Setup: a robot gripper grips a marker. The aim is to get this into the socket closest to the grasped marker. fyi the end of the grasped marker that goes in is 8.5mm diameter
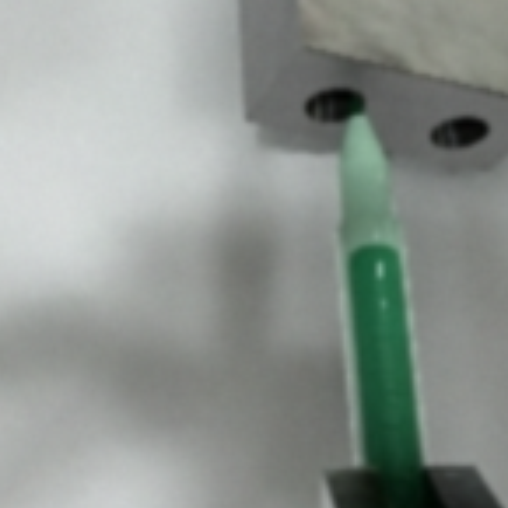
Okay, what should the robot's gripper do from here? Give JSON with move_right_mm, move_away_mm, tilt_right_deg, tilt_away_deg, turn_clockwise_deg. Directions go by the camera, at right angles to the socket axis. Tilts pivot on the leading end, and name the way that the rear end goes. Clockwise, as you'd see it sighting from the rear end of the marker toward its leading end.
{"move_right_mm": -3.4, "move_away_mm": 2.9, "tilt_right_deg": 0, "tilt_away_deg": 0, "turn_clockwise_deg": 0}
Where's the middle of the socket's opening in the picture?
(334, 105)
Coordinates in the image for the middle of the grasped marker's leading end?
(355, 93)
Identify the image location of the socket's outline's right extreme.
(365, 102)
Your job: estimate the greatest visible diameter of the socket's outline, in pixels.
62 px
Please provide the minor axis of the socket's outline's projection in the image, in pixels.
34 px
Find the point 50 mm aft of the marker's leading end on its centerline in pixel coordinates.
(383, 381)
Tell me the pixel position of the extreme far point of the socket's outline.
(336, 122)
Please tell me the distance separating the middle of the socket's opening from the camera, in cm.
20.8 cm
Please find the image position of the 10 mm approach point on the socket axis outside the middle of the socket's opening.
(339, 158)
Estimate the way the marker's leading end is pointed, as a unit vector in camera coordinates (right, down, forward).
[-0.03, -0.93, 0.36]
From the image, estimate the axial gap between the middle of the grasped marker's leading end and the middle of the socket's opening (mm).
0.1 mm
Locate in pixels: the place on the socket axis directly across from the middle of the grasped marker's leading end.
(334, 106)
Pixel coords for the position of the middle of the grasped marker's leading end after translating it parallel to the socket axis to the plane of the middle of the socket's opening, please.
(354, 93)
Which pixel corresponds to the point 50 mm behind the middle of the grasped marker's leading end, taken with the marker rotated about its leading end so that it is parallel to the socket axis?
(380, 381)
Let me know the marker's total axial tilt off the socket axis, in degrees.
1°
